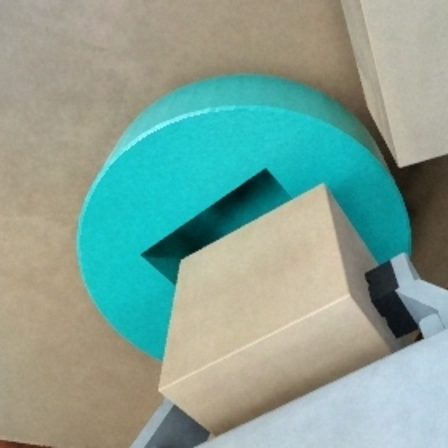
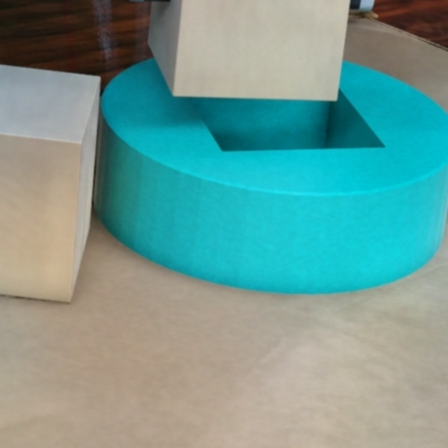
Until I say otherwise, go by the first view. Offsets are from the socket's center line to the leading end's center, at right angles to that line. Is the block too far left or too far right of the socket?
right
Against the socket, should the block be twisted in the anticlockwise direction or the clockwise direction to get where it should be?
anticlockwise
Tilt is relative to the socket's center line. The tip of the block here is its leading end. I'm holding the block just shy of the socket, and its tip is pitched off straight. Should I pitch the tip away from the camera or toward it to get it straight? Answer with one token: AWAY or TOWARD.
AWAY
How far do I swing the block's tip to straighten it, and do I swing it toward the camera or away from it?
3.3°, away from the camera
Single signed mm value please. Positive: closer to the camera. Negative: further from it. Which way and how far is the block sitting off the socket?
4.8
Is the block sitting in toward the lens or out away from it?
in
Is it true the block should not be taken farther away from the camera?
No
